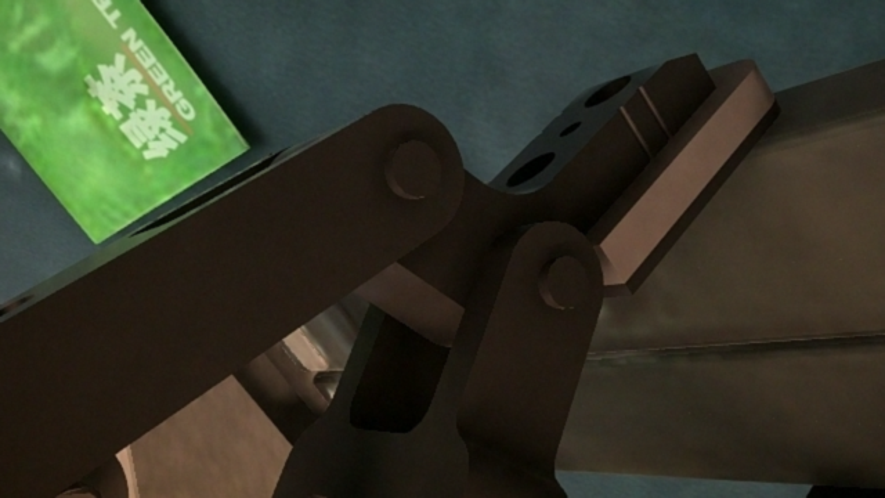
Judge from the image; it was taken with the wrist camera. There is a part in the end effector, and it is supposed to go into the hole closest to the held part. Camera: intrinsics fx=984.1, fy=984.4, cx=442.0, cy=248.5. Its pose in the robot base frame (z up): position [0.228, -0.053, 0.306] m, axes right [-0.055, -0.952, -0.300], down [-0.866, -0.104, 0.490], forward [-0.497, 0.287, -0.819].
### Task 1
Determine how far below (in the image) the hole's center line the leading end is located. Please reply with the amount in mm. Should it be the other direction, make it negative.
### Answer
-4

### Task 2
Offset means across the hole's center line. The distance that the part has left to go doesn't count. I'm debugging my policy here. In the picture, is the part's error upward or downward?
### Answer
Upward

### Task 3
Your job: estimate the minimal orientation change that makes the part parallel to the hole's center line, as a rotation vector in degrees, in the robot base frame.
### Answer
[-3, -1, 2]

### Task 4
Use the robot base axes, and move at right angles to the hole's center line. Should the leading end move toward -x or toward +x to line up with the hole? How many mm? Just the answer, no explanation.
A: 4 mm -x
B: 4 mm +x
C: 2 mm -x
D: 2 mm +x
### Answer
A

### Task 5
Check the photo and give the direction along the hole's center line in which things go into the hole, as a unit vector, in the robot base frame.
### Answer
[-0.50, 0.75, -0.44]

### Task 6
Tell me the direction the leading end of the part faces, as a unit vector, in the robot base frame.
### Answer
[-0.47, 0.78, -0.40]

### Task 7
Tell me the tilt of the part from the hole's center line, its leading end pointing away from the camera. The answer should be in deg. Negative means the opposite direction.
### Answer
-4

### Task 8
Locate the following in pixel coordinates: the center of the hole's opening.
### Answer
(277, 378)

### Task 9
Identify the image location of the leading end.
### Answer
(323, 357)

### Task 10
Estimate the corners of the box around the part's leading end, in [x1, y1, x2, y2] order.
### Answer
[231, 248, 406, 462]

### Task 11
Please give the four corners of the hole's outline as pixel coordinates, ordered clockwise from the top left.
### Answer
(183, 316), (233, 273), (363, 435), (321, 481)

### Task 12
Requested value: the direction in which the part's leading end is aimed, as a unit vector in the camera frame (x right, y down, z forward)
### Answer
[-0.60, 0.13, 0.79]

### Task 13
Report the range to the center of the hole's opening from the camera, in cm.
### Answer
27.1 cm

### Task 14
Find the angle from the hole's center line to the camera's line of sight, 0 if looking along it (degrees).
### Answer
24°

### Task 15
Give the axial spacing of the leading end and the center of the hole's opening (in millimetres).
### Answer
30 mm

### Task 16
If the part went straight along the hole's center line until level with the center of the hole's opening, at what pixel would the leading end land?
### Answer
(272, 362)

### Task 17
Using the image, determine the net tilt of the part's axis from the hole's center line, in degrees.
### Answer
4°
